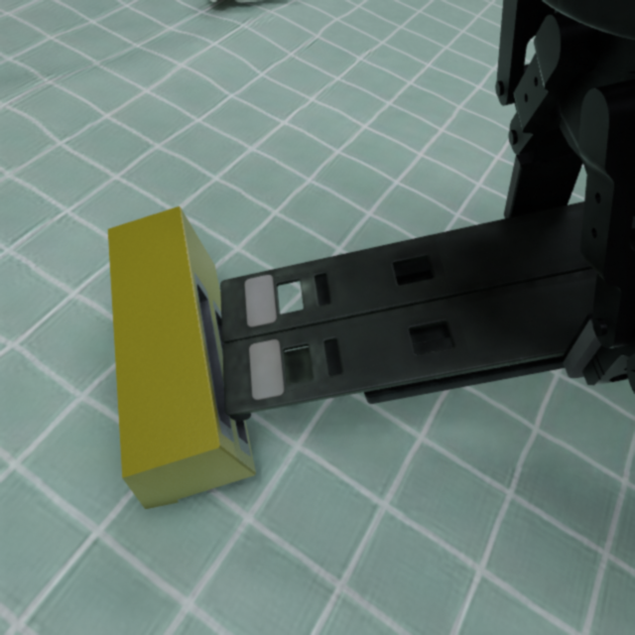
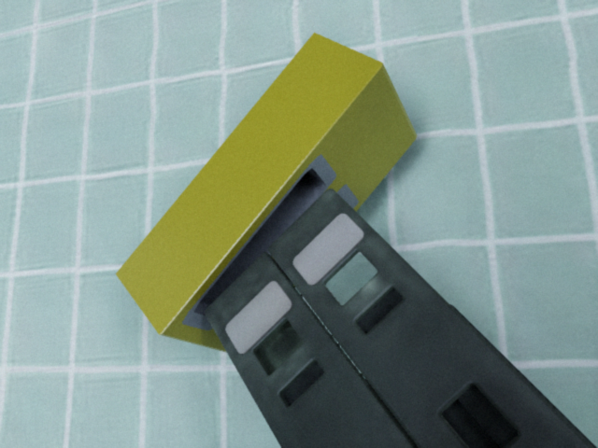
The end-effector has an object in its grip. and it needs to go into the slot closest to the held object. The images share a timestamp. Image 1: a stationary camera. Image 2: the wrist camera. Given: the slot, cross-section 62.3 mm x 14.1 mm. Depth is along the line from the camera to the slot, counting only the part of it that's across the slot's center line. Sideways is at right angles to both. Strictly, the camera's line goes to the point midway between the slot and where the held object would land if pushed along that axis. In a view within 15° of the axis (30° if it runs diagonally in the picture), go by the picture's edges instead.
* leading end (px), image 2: (272, 254)
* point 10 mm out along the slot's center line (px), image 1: (236, 345)
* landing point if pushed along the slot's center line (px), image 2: (263, 245)
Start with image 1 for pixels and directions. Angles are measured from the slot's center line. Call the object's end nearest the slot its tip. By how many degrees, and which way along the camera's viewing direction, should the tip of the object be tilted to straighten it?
5° toward the camera
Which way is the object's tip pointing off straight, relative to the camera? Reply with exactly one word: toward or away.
away
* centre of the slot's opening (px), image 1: (213, 352)
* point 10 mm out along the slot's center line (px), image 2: (279, 262)
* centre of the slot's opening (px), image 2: (262, 245)
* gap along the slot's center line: 5.6 mm
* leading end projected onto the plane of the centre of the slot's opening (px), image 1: (213, 352)
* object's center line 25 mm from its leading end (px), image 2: (312, 306)
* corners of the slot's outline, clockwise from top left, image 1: (196, 281), (208, 298), (231, 430), (219, 419)
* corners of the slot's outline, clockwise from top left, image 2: (310, 166), (327, 184), (216, 319), (192, 311)
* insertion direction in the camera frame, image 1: [-0.95, 0.30, 0.01]
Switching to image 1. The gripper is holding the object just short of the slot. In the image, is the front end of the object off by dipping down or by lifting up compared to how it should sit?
up
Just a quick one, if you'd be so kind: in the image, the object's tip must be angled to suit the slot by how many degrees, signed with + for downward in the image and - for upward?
+6°
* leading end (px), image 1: (226, 347)
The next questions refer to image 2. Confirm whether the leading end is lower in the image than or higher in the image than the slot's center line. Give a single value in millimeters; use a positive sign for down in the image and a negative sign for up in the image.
-0.4
